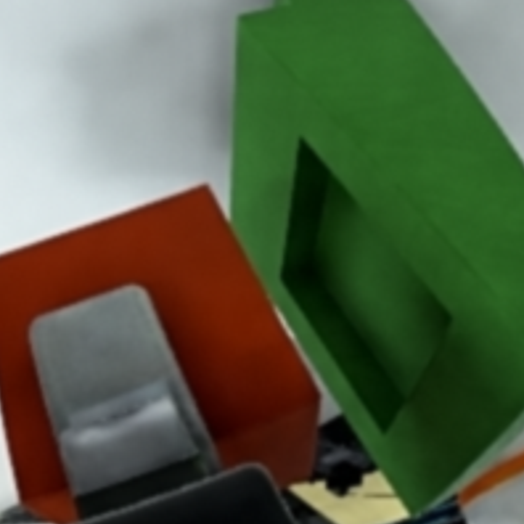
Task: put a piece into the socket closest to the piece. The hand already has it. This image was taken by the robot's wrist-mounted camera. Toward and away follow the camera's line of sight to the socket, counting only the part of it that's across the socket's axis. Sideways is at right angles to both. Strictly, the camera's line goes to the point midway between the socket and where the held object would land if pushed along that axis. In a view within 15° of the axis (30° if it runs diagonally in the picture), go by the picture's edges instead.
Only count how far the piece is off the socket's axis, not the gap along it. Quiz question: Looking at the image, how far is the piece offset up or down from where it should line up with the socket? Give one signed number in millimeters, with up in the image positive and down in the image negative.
-2.4 mm
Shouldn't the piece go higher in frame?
Yes
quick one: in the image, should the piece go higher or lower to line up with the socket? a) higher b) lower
a
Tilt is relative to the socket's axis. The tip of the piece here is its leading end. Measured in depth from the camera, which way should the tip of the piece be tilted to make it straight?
Away from the camera
